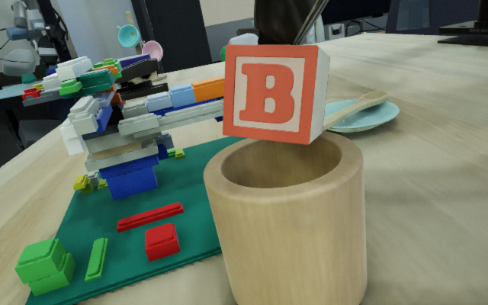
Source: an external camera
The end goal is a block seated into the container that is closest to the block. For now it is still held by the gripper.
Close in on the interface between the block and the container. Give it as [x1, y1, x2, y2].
[160, 20, 390, 250]
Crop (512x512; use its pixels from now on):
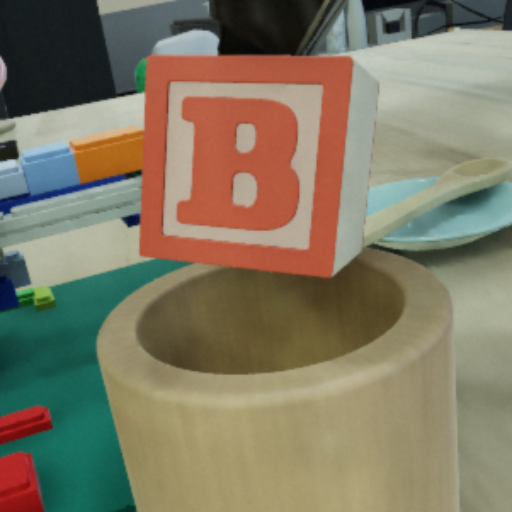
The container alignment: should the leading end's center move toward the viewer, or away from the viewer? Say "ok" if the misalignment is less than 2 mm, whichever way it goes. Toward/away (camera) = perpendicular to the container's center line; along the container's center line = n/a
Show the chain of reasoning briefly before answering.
Leading end at (258, 254), container at (266, 304)
Gap along the axis ≈ 9.1 mm
Pushed straight in, it lands at (266, 304)
Its miss has a component of 0.1 px toward the viewer
Scale that way ≈ 2.47 px/mm
Offset = 0.1 / 2.47 = 0.0 mm
Answer: ok
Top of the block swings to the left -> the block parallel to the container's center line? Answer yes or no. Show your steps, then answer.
Leading end at (258, 254)
20 mm back along its center line: (268, 127)
If it were straight, that would be at (241, 131)
The difference has a component of 27.9 px to the right
At about 6.56 px/mm, that's 27.9 / 6.56 = 4.3 mm
Its top leans asin(4.3 / 20) = 12° that way, so its leading end points to the left
Answer: Yes
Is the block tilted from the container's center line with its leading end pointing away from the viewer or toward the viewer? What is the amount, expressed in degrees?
Toward, 12 deg
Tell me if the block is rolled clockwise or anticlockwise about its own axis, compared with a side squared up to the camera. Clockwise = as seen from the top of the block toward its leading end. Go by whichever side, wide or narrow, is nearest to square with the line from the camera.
Clockwise
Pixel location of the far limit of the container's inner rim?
(259, 258)
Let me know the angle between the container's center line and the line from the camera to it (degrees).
66 deg
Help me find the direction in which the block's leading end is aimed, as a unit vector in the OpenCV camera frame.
[-0.05, 0.98, 0.21]
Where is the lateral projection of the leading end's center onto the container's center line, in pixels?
(258, 253)
